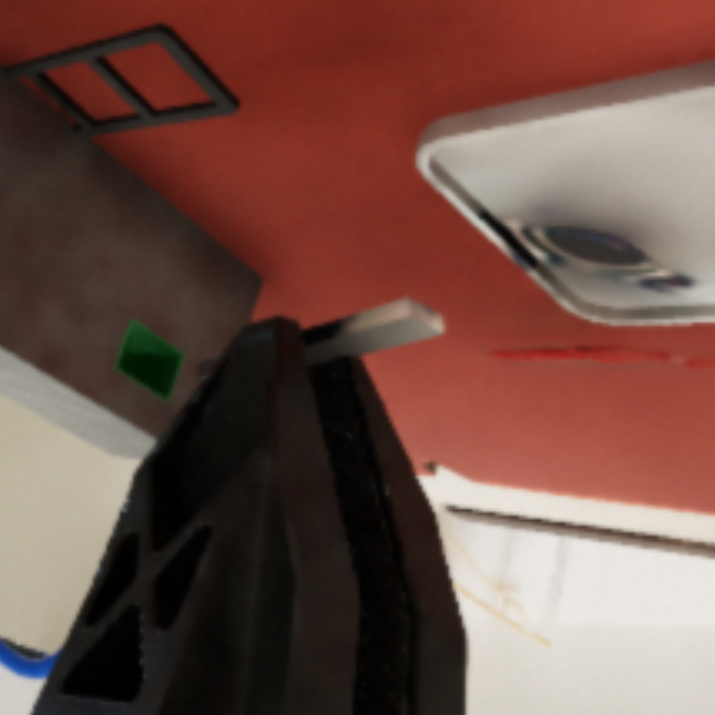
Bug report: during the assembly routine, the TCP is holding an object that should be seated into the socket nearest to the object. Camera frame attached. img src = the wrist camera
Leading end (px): [205, 379]
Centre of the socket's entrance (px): [150, 361]
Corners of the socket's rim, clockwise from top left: [133, 321], [182, 354], [167, 399], [116, 367]
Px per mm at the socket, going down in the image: 7.9
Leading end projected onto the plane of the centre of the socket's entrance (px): [128, 374]
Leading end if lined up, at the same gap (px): [227, 364]
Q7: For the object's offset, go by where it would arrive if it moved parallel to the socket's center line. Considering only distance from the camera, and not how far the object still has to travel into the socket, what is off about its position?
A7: It is too close to the camera
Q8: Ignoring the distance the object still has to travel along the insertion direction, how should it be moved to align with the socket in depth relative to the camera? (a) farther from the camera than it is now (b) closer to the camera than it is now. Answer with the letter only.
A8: a
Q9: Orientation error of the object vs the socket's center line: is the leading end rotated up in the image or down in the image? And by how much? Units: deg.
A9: Down, 13°
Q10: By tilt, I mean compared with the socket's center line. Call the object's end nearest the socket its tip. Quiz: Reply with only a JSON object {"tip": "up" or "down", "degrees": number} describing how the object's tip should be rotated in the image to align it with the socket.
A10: {"tip": "up", "degrees": 13}
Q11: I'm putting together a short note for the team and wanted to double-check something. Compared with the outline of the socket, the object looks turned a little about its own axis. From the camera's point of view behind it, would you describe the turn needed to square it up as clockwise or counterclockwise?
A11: Clockwise
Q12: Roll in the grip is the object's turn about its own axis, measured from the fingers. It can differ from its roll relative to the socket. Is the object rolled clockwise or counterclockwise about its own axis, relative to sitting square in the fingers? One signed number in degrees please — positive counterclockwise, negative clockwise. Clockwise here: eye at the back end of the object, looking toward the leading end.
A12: +6
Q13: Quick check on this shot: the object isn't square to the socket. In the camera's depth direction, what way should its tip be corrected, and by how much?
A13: Toward the camera, 3°
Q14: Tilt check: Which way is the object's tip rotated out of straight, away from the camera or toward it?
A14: The tip is rotated 3° away from the camera.
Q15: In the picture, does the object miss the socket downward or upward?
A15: It misses downward in the picture.
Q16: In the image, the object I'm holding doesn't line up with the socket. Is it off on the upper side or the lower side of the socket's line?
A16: lower
